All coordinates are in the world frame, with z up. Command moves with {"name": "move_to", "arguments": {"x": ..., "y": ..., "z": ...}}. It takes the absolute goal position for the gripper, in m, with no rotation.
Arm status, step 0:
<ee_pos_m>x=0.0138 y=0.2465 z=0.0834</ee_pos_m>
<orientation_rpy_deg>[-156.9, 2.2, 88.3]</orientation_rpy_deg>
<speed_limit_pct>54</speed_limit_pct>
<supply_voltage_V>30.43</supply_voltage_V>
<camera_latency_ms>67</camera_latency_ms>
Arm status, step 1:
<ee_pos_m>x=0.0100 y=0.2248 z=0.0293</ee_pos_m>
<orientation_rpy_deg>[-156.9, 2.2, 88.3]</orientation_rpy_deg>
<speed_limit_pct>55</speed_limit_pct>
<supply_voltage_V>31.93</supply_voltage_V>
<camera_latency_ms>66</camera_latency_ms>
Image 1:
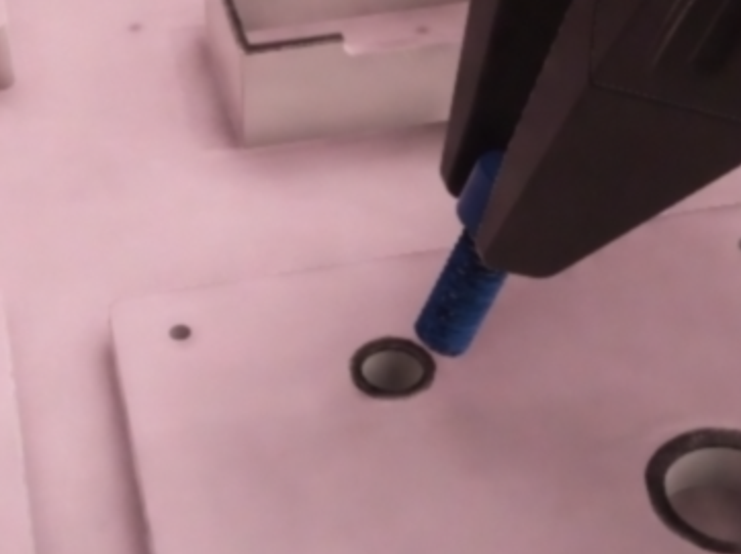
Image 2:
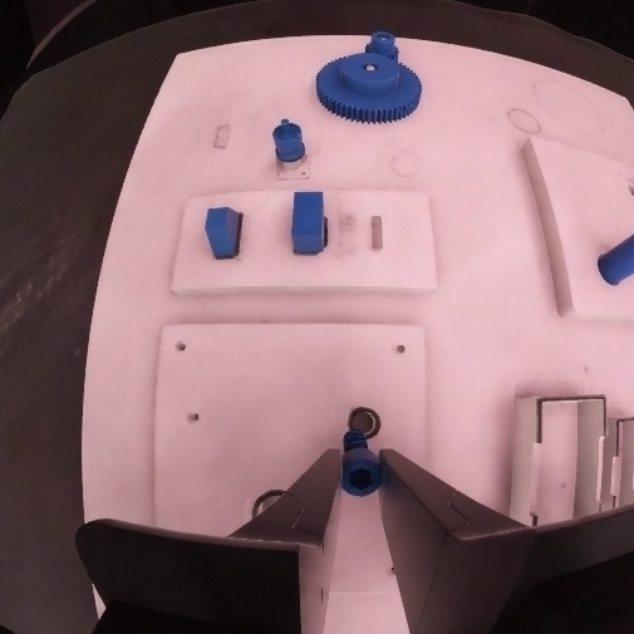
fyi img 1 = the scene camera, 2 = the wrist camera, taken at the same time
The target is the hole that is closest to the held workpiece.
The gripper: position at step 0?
x=0.0138 y=0.2465 z=0.0834
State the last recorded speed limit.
55%
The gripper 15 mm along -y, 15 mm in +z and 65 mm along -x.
{"name": "move_to", "arguments": {"x": -0.0550, "y": 0.2098, "z": 0.0443}}
